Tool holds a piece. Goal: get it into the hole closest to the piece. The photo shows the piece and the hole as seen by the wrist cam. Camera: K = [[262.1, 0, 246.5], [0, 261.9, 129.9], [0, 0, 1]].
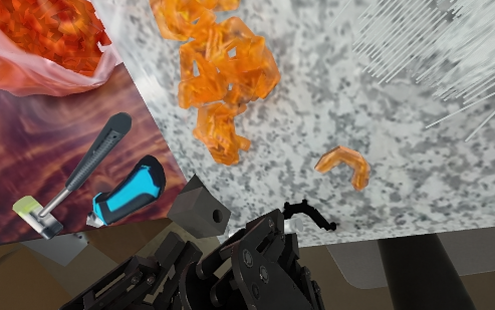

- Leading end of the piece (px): [232, 235]
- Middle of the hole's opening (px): [217, 216]
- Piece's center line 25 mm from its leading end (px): [260, 230]
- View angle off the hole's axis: 42°
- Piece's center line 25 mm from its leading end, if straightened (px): [259, 231]
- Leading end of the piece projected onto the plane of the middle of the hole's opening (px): [217, 237]

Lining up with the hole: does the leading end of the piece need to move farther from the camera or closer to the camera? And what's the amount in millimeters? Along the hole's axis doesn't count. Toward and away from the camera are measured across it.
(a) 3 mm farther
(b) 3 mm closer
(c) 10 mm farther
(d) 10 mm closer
a

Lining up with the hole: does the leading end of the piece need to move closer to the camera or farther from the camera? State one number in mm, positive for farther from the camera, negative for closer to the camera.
3

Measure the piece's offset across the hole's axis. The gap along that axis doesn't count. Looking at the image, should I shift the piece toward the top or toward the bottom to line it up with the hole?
Shift it toward the top of the image.

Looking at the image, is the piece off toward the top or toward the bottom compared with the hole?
It's off toward the bottom of the image.

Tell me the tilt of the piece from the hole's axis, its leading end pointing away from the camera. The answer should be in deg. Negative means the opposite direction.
-2
